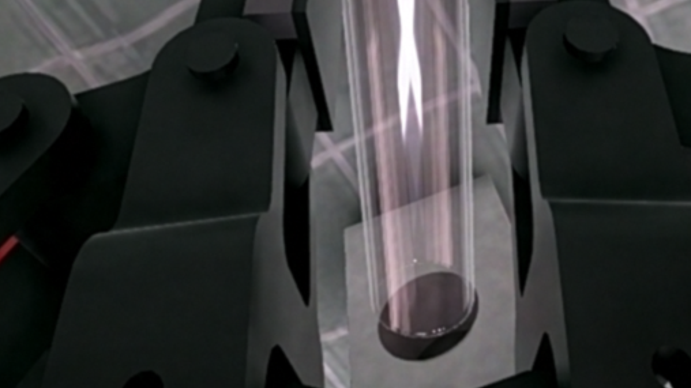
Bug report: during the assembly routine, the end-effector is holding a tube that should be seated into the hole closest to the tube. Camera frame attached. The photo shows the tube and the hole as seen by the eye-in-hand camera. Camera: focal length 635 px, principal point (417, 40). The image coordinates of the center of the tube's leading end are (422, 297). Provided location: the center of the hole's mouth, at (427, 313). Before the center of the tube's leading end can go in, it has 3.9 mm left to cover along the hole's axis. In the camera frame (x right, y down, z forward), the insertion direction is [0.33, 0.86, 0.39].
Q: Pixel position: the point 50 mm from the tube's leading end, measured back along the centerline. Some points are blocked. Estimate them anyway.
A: (408, 61)
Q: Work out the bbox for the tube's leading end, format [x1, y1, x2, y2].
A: [371, 261, 473, 338]
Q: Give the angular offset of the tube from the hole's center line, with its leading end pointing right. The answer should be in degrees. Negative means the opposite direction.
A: -16.6
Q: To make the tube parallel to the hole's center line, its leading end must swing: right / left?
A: right
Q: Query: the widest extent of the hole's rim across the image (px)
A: 108 px
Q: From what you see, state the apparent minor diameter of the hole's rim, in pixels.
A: 80 px
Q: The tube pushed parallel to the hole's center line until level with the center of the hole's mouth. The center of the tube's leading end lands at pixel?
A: (429, 311)
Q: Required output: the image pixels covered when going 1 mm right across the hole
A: 5.2
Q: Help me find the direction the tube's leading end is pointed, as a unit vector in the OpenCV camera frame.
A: [0.05, 0.93, 0.37]
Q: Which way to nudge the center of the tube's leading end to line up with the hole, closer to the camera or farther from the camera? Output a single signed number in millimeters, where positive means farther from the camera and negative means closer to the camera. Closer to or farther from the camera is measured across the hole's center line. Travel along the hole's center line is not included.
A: -0.3
